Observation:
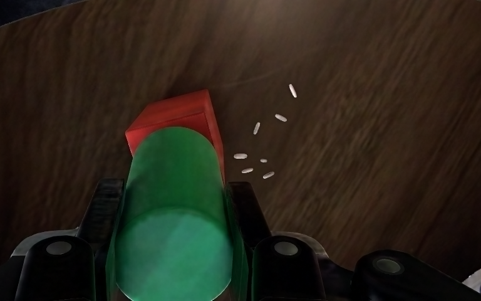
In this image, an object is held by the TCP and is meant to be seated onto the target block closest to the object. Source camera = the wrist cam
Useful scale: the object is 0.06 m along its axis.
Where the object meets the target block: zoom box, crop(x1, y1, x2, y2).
crop(60, 51, 310, 301)
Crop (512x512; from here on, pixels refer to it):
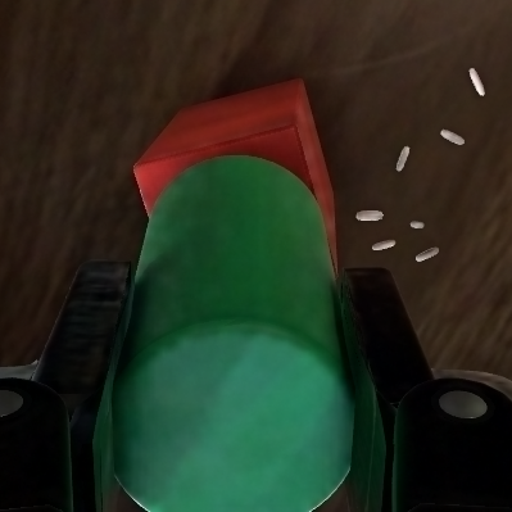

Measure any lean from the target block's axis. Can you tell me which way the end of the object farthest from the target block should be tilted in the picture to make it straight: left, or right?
Left

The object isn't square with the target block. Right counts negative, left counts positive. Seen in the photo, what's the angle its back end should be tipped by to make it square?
6°

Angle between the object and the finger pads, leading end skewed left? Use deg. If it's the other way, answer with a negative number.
0

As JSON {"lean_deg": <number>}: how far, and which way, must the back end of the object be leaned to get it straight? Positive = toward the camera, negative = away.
{"lean_deg": 5}

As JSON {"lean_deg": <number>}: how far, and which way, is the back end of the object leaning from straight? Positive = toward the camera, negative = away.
{"lean_deg": -5}

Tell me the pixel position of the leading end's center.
[237, 234]

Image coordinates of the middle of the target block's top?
[237, 224]

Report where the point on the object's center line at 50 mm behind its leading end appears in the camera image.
[235, 395]

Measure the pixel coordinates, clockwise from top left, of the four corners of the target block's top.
[130, 165], [296, 123], [339, 281], [180, 321]

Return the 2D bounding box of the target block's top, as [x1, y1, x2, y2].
[130, 123, 339, 321]

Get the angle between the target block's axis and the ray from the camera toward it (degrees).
16°

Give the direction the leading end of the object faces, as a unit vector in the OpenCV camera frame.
[-0.12, -0.36, 0.93]

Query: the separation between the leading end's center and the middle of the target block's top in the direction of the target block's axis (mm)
5.8 mm

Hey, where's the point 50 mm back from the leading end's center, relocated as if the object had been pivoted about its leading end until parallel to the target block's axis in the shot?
[204, 352]

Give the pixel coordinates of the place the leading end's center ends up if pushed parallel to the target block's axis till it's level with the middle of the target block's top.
[239, 225]
